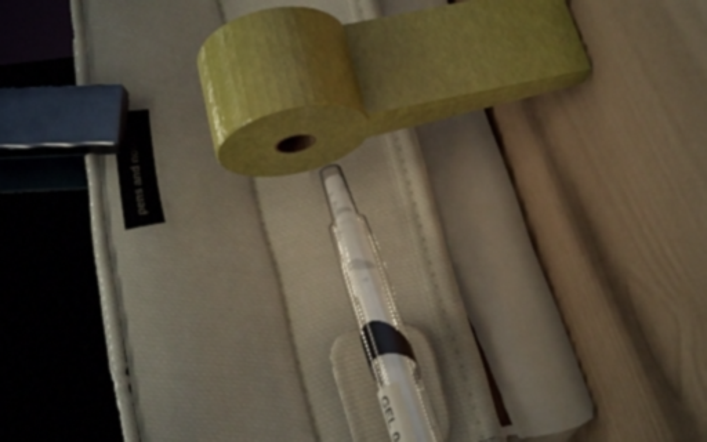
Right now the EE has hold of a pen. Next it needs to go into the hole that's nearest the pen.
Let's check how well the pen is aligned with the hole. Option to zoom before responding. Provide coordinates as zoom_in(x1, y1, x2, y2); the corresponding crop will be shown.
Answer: zoom_in(230, 70, 470, 310)
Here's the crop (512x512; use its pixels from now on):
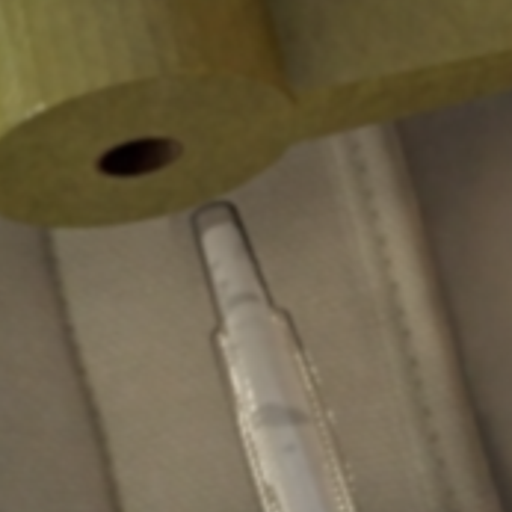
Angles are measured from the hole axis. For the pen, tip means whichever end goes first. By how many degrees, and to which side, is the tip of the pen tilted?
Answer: 3° to the left
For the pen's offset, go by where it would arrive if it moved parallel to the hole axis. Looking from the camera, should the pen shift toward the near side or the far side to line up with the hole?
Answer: Near side
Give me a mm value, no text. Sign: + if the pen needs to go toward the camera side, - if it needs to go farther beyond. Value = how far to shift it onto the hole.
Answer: 6
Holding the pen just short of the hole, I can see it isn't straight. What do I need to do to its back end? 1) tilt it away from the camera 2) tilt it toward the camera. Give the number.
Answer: 1
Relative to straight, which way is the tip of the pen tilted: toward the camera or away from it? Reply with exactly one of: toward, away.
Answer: away
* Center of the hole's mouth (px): [138, 157]
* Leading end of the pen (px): [212, 213]
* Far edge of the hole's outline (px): [143, 173]
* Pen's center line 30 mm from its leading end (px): [286, 439]
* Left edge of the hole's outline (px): [99, 167]
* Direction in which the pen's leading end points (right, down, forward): [-0.27, -0.83, 0.49]
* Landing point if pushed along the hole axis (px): [200, 166]
